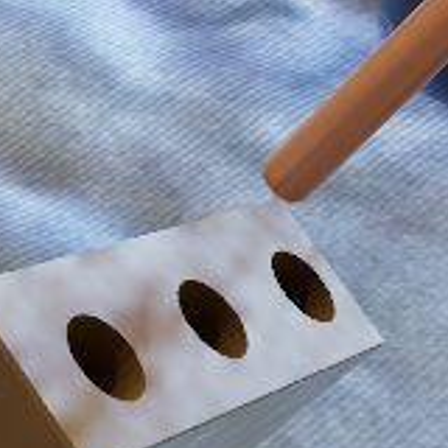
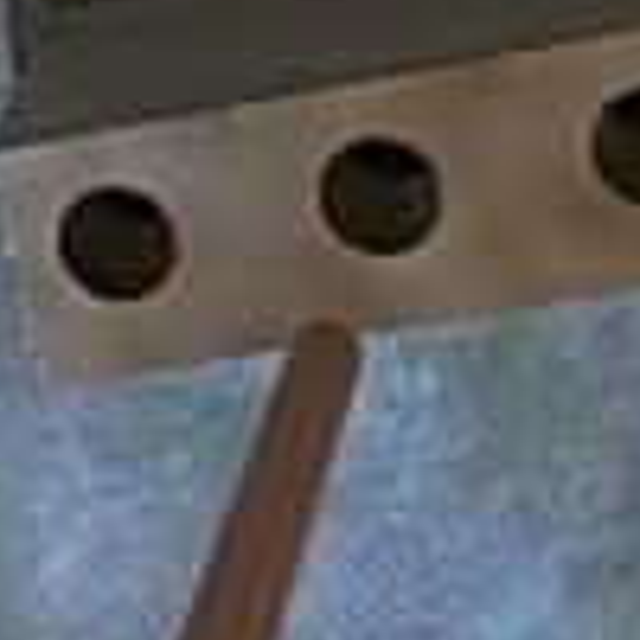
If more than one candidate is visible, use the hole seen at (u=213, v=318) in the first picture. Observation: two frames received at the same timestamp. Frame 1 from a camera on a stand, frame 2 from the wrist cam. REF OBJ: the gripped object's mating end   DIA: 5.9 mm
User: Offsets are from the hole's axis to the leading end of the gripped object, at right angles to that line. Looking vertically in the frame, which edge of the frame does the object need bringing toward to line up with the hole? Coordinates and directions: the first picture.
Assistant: The bottom edge
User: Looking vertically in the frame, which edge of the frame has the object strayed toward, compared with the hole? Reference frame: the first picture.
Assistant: The top edge
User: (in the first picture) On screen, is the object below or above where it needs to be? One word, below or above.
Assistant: above
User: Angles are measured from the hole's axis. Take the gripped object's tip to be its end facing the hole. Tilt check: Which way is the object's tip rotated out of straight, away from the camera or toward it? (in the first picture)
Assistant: The tip is rotated 8.0° toward the camera.
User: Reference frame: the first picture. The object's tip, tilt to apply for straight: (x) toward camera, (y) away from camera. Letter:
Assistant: y
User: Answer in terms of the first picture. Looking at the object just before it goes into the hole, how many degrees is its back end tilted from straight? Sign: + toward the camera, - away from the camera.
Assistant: -8.0°
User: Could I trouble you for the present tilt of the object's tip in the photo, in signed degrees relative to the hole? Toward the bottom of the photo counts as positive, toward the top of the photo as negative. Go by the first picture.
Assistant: +3.5°
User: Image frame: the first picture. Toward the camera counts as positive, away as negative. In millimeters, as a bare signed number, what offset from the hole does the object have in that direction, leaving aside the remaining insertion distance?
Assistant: -6.2
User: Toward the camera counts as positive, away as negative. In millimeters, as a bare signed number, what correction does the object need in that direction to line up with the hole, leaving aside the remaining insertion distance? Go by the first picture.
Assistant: 6.2
